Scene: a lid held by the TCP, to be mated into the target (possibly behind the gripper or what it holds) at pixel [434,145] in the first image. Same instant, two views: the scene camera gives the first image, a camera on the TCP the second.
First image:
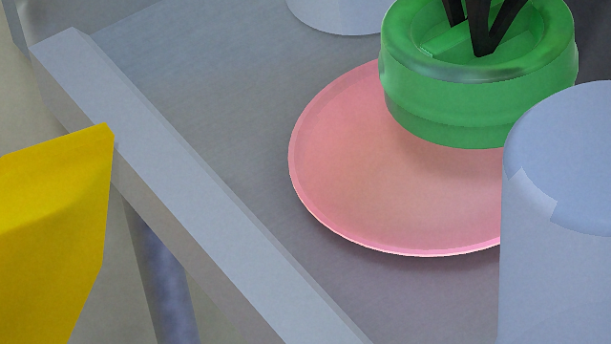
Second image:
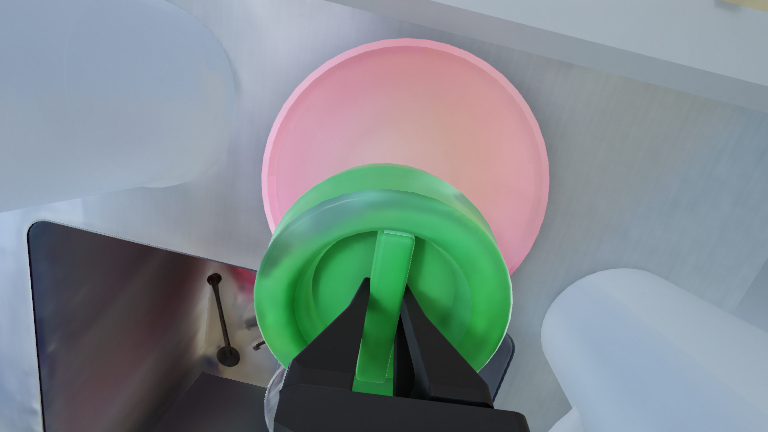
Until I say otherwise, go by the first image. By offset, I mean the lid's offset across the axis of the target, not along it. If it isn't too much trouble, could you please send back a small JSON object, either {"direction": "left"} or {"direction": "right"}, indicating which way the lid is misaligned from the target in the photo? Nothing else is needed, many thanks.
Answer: {"direction": "right"}

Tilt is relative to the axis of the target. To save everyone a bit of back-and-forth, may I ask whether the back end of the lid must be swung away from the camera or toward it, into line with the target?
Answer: Toward

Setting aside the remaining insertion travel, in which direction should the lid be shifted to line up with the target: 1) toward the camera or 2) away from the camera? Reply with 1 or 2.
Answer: 1

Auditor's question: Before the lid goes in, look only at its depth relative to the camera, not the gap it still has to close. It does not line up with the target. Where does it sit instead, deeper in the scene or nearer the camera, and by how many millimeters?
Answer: Deeper in the scene, 18.2 mm
